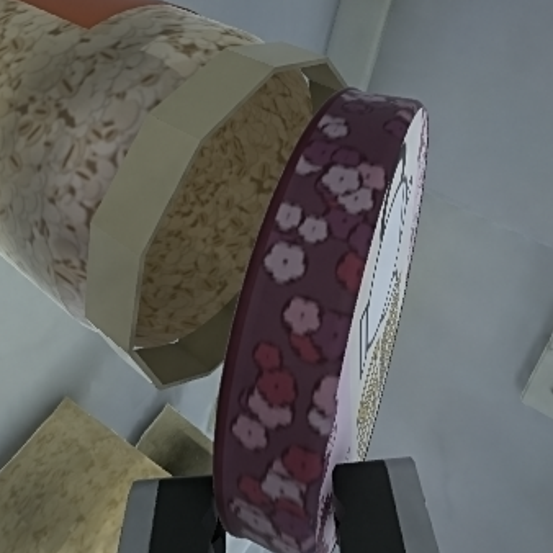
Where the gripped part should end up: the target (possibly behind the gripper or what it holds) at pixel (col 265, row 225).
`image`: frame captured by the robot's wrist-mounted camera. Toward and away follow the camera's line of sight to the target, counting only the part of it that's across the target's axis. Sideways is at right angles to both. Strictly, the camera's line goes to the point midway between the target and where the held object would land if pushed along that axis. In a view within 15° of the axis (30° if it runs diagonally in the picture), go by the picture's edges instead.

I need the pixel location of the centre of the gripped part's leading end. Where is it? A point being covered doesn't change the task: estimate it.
[313, 290]
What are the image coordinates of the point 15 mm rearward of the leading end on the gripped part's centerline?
[372, 309]
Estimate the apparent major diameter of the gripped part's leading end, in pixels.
462 px
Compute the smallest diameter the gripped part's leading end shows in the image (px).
109 px
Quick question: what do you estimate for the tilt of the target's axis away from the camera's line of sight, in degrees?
67°
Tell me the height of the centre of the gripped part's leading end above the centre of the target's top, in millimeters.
20 mm
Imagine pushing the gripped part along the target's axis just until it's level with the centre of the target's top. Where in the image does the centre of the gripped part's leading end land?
[251, 253]
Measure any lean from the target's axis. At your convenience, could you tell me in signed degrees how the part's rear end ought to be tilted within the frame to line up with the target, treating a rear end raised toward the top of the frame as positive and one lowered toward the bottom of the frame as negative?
-14°
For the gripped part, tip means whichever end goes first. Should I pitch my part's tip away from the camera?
Yes.
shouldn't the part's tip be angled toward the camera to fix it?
no
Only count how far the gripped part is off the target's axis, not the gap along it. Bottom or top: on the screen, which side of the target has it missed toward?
bottom
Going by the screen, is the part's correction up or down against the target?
The correction is up on the screen.
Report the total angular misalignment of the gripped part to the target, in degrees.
14°
